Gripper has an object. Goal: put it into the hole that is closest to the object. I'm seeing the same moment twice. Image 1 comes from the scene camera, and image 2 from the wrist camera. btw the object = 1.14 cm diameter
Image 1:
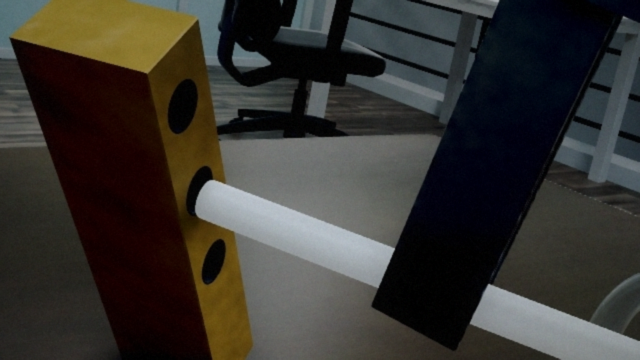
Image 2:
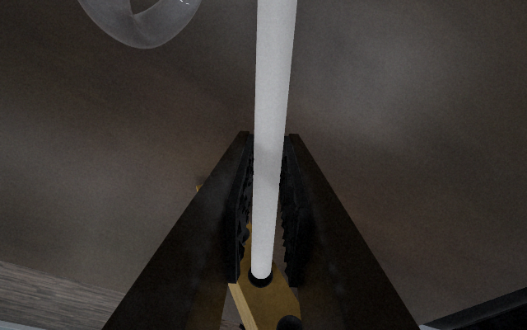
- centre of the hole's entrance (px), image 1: (199, 190)
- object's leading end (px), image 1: (204, 198)
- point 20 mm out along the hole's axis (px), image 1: (263, 210)
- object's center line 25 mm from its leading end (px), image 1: (283, 228)
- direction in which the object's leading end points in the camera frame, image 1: [-0.90, -0.32, 0.30]
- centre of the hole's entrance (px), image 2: (260, 274)
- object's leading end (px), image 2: (261, 270)
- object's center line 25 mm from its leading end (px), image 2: (262, 240)
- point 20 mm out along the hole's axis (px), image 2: (261, 254)
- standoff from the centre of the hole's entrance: 1.9 mm
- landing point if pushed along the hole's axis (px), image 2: (260, 271)
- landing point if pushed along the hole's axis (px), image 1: (198, 196)
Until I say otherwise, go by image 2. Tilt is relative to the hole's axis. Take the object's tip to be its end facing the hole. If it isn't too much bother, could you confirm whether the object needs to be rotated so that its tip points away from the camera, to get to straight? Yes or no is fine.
Yes
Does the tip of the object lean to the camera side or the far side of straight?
It leans to the camera side, by 4.0°.
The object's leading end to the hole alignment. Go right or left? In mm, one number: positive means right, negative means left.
-0.1
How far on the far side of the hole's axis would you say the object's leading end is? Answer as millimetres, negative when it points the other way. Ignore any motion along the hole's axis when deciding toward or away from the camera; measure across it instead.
1.6
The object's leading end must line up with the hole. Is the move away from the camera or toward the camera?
toward
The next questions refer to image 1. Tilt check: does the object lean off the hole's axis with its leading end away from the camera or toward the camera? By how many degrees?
toward, 1.5 deg
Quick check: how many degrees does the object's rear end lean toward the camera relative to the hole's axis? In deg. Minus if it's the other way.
-1.5
